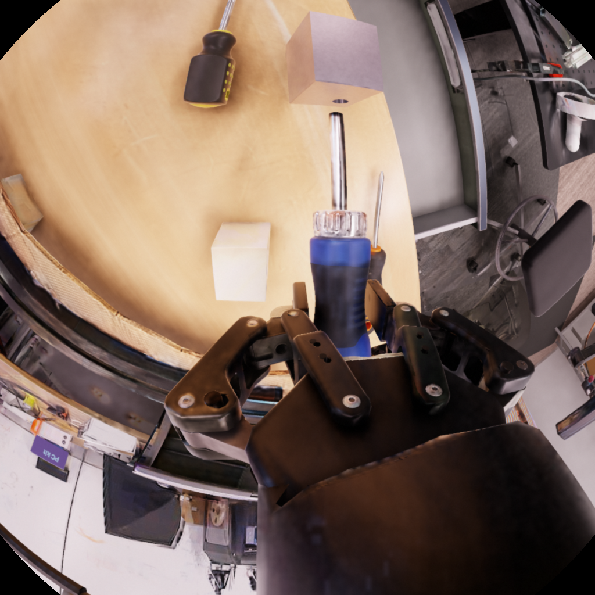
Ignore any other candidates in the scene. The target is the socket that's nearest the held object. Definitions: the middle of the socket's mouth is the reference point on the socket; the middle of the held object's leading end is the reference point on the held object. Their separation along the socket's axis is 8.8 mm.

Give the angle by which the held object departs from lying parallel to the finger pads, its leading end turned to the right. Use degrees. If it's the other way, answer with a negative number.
0
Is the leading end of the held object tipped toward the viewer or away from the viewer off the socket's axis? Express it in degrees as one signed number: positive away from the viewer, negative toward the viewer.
+11
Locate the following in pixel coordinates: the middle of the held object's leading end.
(335, 114)
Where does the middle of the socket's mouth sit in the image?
(340, 101)
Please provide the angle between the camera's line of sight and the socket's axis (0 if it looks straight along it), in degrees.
74
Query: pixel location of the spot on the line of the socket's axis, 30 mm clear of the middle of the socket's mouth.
(343, 150)
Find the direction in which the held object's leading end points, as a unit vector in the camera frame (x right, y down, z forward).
[-0.02, -0.96, -0.27]
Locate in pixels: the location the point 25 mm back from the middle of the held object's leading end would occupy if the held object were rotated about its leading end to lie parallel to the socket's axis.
(337, 156)
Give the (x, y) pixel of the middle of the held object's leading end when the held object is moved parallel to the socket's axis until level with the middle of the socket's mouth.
(335, 100)
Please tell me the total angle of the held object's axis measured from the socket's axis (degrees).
11
